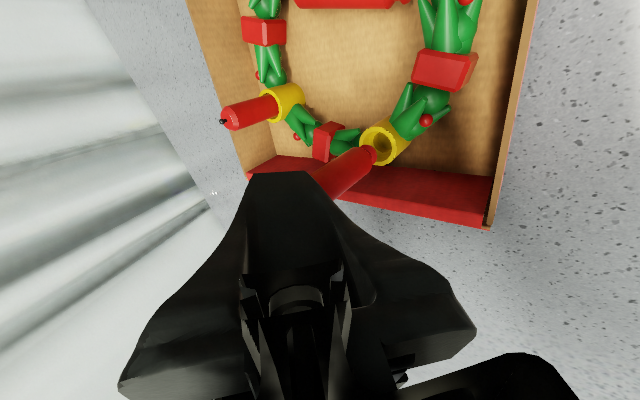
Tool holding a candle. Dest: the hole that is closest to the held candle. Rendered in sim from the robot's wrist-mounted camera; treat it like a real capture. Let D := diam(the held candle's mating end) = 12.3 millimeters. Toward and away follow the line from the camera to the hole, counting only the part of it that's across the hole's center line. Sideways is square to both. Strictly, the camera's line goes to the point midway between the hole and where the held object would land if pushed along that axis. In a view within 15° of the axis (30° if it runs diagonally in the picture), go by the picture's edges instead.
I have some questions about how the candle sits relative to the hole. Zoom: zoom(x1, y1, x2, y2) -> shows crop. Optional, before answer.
zoom(300, 120, 410, 230)
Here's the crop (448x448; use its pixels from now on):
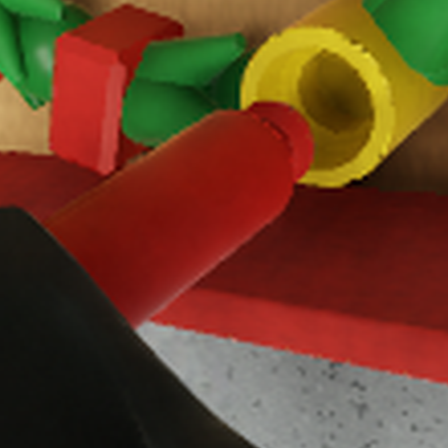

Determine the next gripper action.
Swing the candle's rear end 3° towards the camera, pivoting on its leading end. Then push it straight in.

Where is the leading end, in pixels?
(279,138)

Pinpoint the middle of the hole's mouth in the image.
(312,110)

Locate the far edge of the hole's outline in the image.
(269,143)

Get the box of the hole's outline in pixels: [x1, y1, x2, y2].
[255, 47, 373, 169]

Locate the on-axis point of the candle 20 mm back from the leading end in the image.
(197,197)

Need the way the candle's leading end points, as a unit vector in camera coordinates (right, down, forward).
[0.63, -0.48, 0.61]

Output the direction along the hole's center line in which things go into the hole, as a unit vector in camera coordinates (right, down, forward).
[0.59, -0.48, 0.65]

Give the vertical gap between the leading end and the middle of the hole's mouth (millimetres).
12

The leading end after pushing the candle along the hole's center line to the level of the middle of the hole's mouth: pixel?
(316,110)
